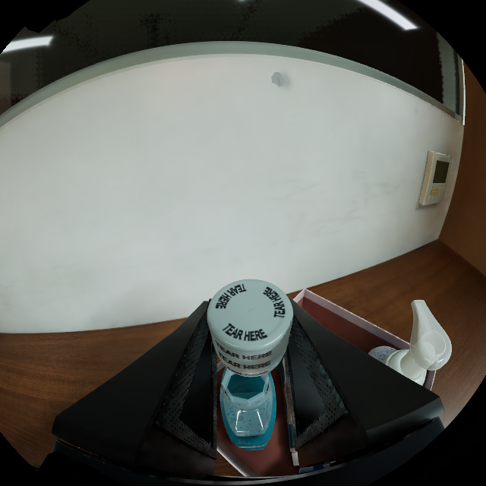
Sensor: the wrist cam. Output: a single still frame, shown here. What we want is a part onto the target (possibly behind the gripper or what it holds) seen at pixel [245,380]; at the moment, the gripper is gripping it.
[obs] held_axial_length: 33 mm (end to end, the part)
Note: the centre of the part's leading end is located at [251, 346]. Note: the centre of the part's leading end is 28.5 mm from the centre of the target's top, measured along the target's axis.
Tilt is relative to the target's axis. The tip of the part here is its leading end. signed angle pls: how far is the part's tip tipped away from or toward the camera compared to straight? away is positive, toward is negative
+6.0°
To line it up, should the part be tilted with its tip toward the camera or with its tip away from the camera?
Tilt it 6.0° with its tip toward the camera.
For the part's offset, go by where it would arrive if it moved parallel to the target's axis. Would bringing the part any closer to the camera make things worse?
No
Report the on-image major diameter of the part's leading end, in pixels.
67 px
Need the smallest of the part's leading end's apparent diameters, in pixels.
59 px
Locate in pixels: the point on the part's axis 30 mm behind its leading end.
[250, 313]
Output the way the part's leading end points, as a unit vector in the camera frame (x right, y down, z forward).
[0.04, 0.78, 0.62]
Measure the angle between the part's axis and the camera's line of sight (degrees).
23.6°
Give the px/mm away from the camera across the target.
1.6
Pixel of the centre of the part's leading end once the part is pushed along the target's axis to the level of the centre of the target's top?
[252, 369]
